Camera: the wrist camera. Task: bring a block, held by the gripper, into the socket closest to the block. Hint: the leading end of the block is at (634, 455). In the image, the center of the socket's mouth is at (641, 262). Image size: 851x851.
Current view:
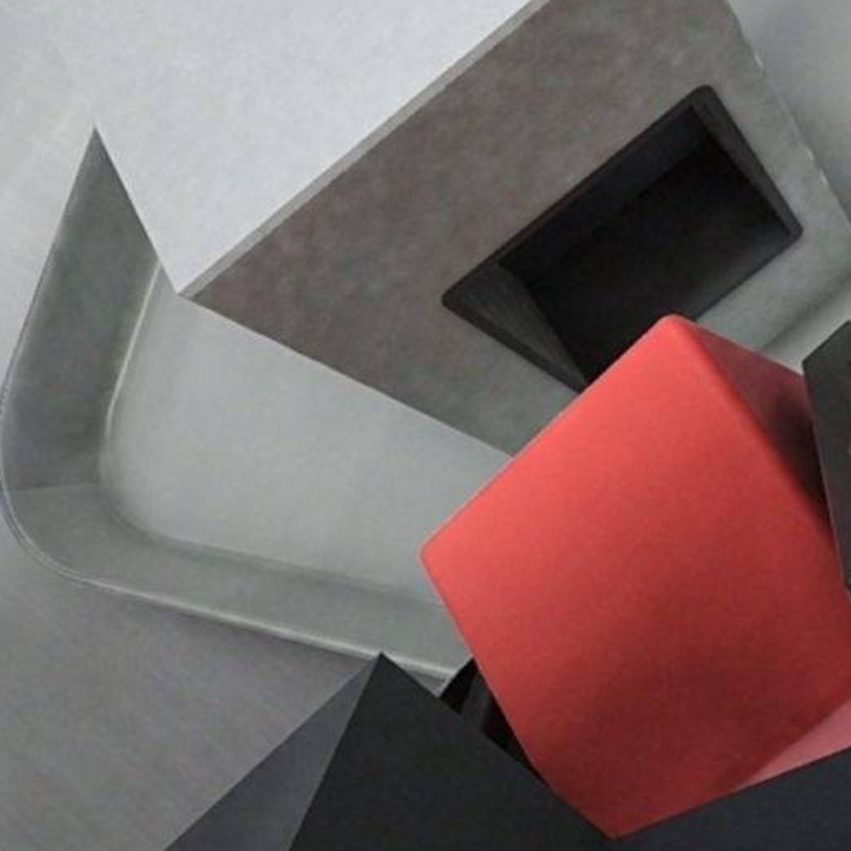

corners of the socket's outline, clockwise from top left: (454, 296), (700, 96), (793, 235), (595, 392)
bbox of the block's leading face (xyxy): [406, 303, 821, 564]
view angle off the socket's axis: 57.3 deg
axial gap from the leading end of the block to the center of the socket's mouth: 29.2 mm
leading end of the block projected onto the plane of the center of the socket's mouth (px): (512, 268)
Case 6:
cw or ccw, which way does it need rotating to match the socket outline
cw
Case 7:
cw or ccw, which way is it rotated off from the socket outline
ccw
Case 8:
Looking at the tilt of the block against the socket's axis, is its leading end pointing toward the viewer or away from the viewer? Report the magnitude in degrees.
1.1 deg toward
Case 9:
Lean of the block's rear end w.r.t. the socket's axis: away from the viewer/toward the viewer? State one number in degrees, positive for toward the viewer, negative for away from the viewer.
-1.1
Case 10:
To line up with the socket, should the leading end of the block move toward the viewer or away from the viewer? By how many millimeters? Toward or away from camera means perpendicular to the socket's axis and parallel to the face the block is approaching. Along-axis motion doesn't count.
14.6 mm away
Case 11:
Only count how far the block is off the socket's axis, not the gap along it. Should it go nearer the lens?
No
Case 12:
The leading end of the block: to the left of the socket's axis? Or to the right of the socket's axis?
left
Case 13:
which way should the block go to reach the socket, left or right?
right
